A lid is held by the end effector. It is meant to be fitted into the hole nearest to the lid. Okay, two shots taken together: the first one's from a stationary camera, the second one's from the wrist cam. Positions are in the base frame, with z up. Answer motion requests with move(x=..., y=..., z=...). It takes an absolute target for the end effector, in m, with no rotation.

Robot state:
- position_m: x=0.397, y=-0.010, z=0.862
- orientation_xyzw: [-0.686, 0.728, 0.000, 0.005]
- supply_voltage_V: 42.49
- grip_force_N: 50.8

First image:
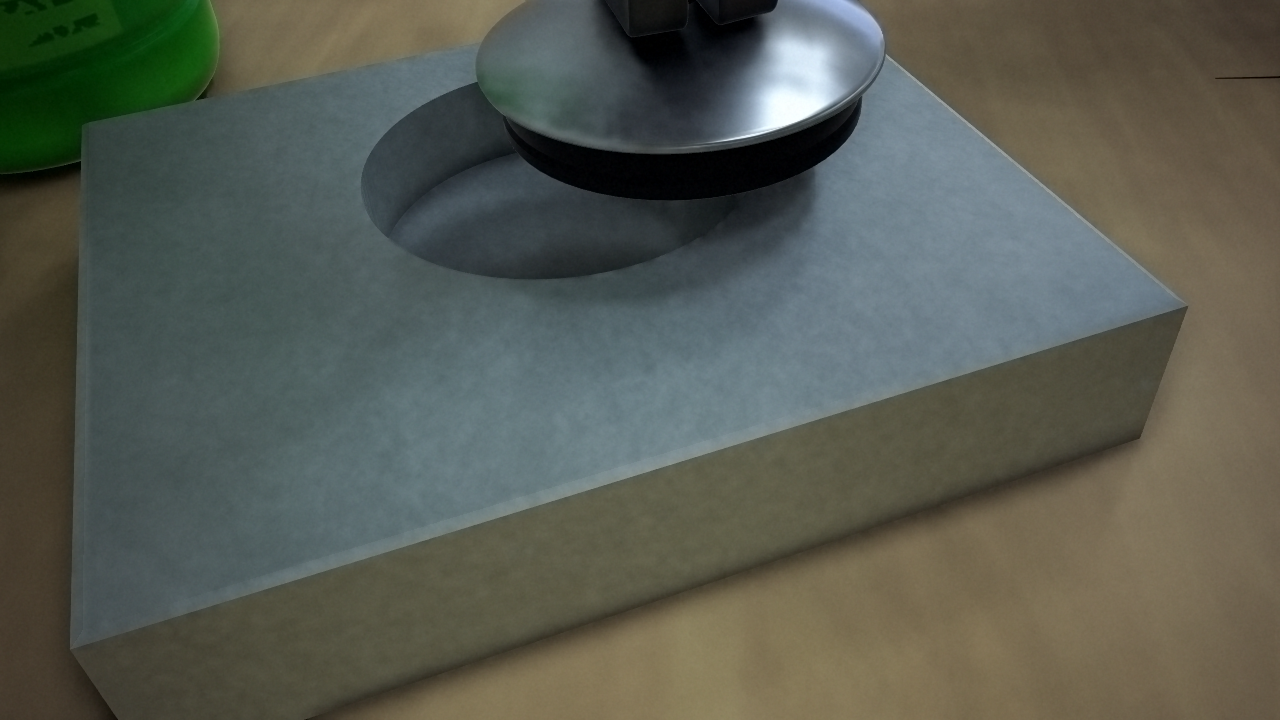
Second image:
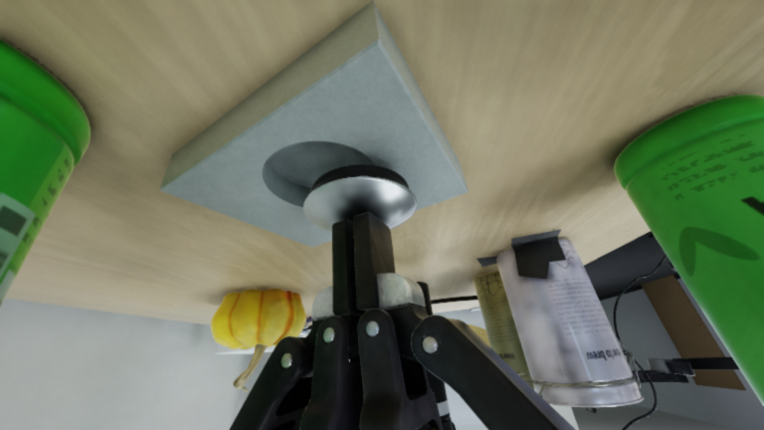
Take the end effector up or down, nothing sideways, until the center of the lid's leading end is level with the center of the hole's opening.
move(x=0.397, y=-0.010, z=0.852)
